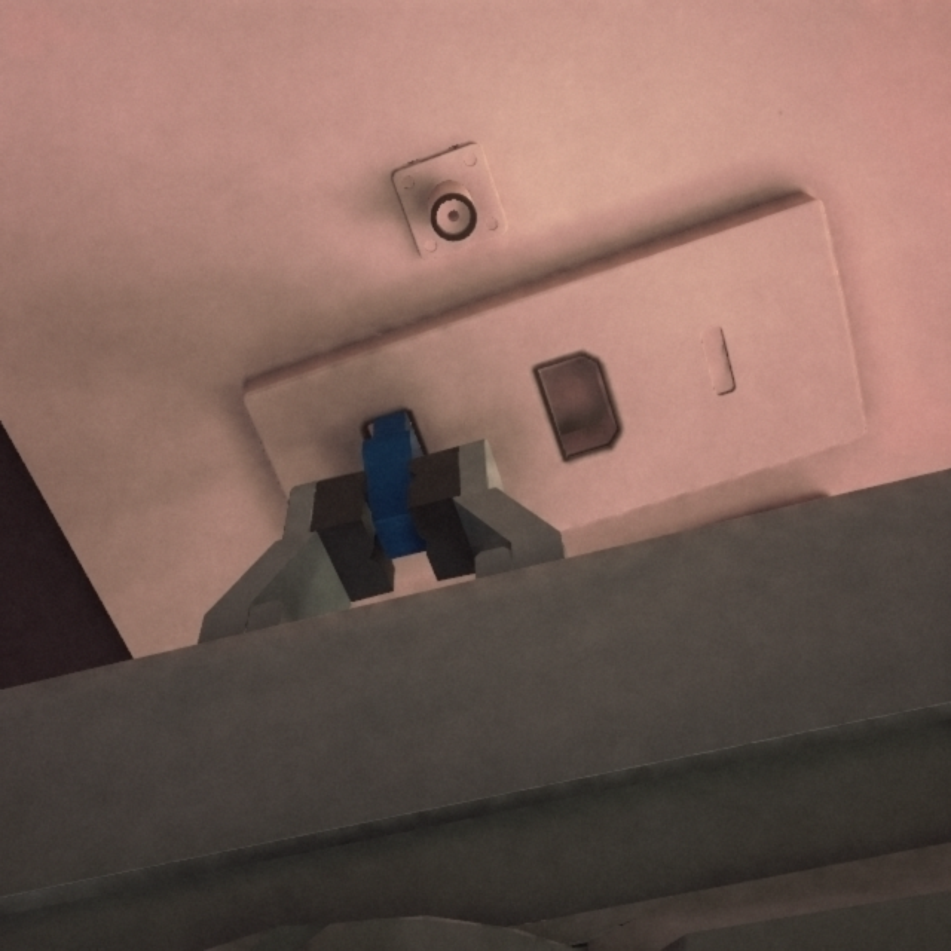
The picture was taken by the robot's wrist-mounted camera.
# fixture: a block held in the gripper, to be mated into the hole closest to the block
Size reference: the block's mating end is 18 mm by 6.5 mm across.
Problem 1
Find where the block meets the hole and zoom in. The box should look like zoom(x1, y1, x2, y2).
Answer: zoom(290, 310, 540, 560)
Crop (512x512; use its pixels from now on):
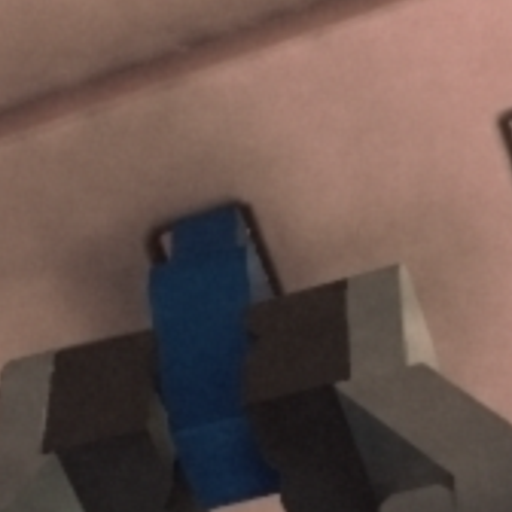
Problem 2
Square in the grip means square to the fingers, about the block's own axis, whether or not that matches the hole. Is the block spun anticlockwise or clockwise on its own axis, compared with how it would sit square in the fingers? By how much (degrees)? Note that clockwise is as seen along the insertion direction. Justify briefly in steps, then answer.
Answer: Across its leading end, its midline runs from [204, 293] to [266, 276]
Square in the fingers, that would run from [204, 293] to [267, 277]
So it's rolled about 1° anticlockwise
Final answer: 1° anticlockwise
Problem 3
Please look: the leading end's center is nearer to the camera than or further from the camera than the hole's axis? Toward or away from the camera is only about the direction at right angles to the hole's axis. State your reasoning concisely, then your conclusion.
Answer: Leading end at [235, 285], hole at [234, 313]
Gap along the axis ≈ 2.7 mm
Pushed straight in, it lands at [235, 274]
Its miss has a component of 38.6 px nearer to the camera
Scale that way ≈ 9.4 px/mm
Offset = 38.6 / 9.4 = 4.1 mm
Final answer: Nearer
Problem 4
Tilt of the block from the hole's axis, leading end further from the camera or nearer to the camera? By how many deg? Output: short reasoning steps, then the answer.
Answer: If it were straight, the block would be seen about 23° from end-on
It's seen about 36° from end-on
Its tail end leans 36 - 23 = 13° further from the camera, so its leading end points nearer to the camera
Final answer: 13° nearer
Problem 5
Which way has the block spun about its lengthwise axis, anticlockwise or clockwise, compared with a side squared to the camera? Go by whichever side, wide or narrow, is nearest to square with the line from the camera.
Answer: Anticlockwise
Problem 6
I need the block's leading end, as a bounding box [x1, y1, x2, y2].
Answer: [172, 204, 295, 362]
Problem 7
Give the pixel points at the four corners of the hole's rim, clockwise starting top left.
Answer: [156, 237], [240, 209], [309, 386], [229, 412]
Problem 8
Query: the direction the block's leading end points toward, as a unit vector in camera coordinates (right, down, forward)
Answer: [-0.04, -0.61, 0.79]
